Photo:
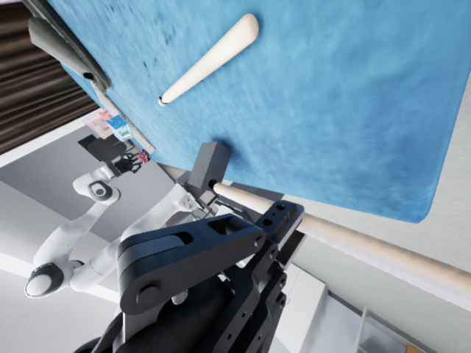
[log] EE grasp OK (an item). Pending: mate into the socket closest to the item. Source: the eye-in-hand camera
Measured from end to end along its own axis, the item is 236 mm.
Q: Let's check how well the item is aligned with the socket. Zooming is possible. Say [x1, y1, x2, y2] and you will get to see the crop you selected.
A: [170, 140, 270, 240]
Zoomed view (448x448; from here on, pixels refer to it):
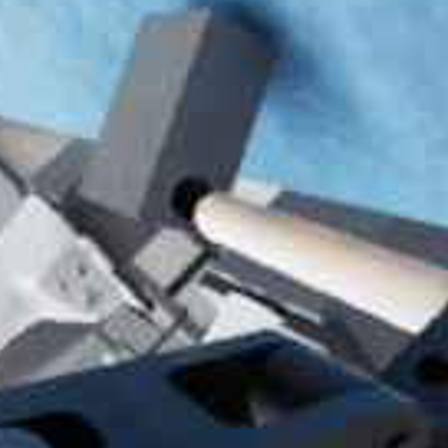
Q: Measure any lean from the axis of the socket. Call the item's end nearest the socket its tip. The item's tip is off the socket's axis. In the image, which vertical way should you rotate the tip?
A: Down
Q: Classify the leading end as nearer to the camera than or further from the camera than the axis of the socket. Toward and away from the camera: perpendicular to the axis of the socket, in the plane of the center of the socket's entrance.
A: Nearer
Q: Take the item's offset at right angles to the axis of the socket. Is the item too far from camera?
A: No
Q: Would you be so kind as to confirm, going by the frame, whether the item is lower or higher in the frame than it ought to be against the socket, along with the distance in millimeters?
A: Lower, 2.4 mm
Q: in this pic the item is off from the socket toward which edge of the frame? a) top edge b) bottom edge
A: b
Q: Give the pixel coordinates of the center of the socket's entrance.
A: [192, 198]
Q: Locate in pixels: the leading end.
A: [209, 211]
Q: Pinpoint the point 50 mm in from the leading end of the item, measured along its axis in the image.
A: [312, 253]
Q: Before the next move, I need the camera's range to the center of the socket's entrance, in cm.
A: 22.9 cm
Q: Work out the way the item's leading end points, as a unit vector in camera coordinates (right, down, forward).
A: [-0.63, -0.16, 0.76]
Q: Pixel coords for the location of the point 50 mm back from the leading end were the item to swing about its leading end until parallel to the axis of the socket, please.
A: [314, 248]
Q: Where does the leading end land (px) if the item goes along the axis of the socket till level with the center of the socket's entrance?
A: [178, 200]
